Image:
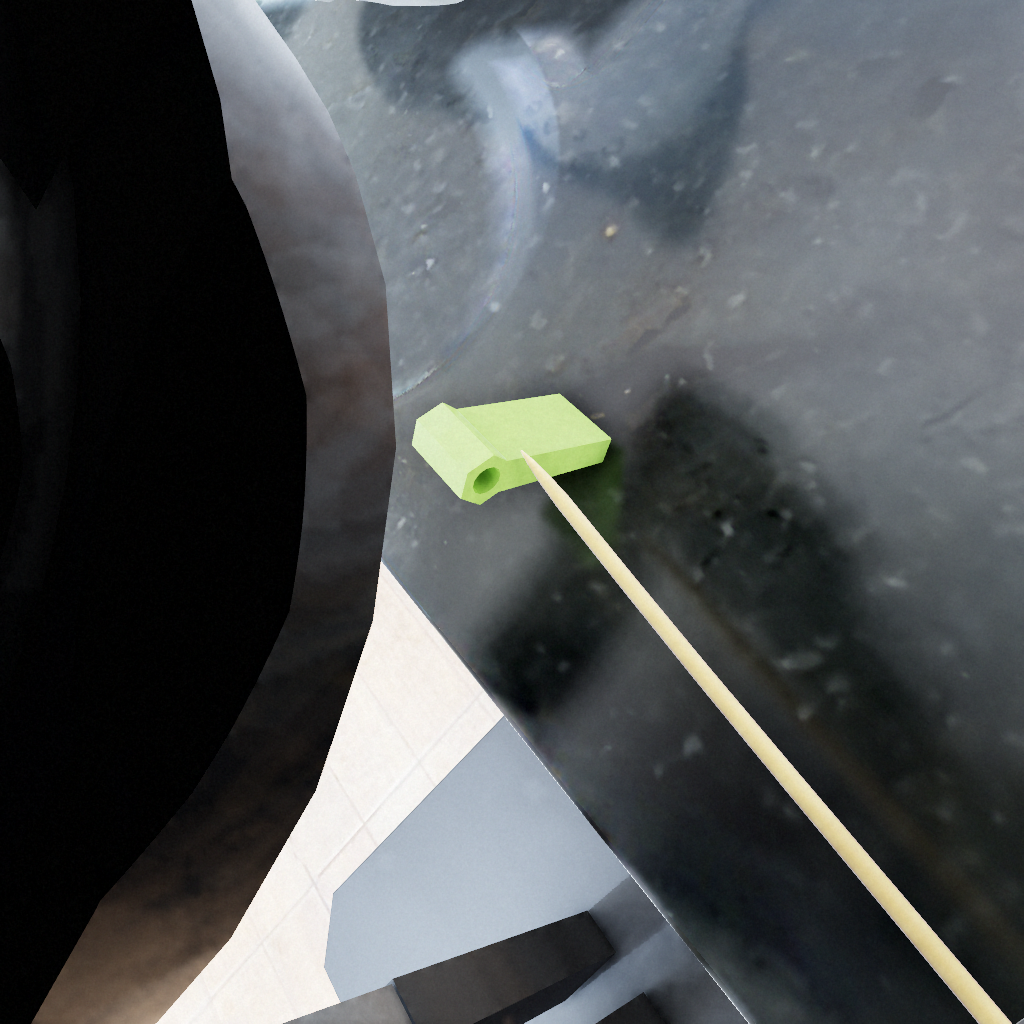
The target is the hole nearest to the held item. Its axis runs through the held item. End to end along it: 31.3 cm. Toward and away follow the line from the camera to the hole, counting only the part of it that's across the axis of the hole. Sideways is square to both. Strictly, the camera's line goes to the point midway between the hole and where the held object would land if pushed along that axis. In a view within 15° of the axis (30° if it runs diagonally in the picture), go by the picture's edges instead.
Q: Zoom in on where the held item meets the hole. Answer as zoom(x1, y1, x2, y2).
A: zoom(440, 350, 610, 520)
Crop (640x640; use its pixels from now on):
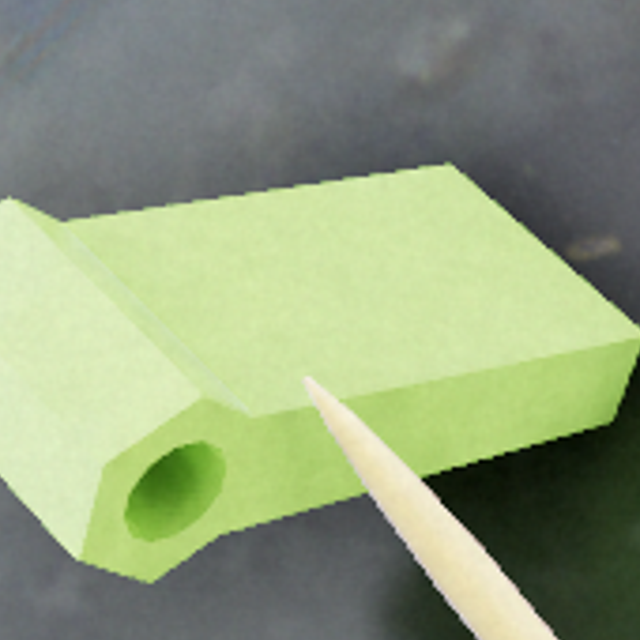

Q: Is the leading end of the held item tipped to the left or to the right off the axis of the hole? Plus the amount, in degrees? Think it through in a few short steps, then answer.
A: Leading end at [306, 380]
20 mm back along its center line: [448, 550]
If it were straight, that would be at [471, 541]
The difference has a component of 22.4 px to the left
At about 14.2 px/mm, that's 22.4 / 14.2 = 1.6 mm
Its back end leans asin(1.6 / 20) = 5° that way, so its leading end points to the right
Answer: Right, 5°

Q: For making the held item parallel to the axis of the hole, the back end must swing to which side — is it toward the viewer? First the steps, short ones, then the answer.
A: If it were straight, the held item would be seen about 55° from end-on
It's seen about 51° from end-on
Its back end leans 55 - 51 = 4° toward the viewer, so its leading end points away from the viewer
Answer: No

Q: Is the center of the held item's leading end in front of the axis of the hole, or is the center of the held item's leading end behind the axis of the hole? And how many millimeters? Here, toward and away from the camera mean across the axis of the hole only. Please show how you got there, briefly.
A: Leading end at [306, 380], hole at [175, 492]
Gap along the axis ≈ 6.5 mm
Pushed straight in, it lands at [256, 331]
Its miss has a component of 58.0 px toward the viewer
Scale that way ≈ 7.73 px/mm
Offset = 58.0 / 7.73 = 7.5 mm
Answer: In front, 7.5 mm
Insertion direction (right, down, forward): [-0.58, -0.61, 0.54]
